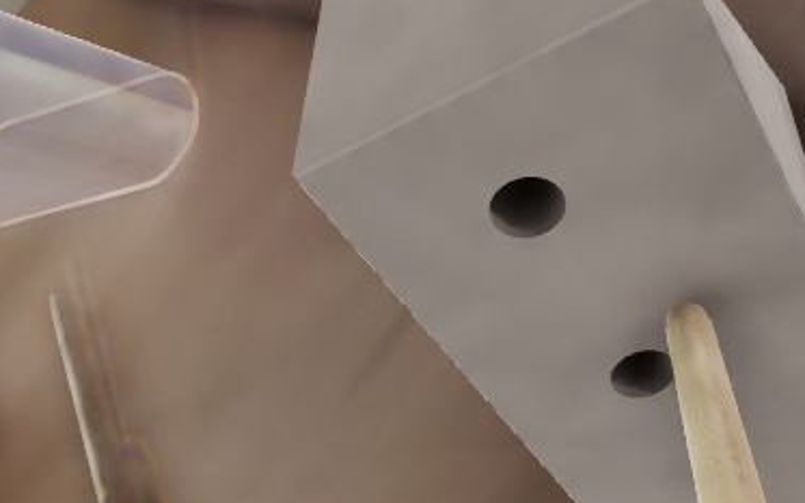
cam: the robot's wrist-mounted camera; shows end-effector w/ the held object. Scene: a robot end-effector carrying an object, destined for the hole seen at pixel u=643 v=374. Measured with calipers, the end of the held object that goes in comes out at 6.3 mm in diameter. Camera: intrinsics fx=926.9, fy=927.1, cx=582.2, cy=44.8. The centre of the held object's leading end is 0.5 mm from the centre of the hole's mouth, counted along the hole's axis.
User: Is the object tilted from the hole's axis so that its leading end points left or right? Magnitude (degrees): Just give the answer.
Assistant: Right, 4 degrees
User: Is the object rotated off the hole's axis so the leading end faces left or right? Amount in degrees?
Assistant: Right, 4 degrees
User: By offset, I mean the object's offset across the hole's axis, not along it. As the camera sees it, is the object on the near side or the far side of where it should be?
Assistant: the near side
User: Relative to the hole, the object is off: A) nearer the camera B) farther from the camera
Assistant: A
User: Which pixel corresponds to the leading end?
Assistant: [685, 312]
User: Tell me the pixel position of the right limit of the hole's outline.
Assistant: [675, 364]
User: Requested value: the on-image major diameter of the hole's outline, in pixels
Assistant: 67 px
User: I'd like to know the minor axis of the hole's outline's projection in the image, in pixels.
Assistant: 45 px
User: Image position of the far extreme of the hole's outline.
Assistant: [650, 395]
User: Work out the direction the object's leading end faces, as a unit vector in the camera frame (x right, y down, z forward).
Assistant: [-0.09, -0.50, 0.86]
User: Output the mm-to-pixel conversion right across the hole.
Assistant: 8.0
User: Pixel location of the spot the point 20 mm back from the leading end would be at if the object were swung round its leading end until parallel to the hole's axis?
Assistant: [735, 457]
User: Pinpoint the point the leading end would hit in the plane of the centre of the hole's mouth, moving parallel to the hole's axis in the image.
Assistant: [683, 309]
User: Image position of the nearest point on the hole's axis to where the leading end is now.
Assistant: [644, 377]
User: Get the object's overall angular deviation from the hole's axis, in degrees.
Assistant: 4 degrees
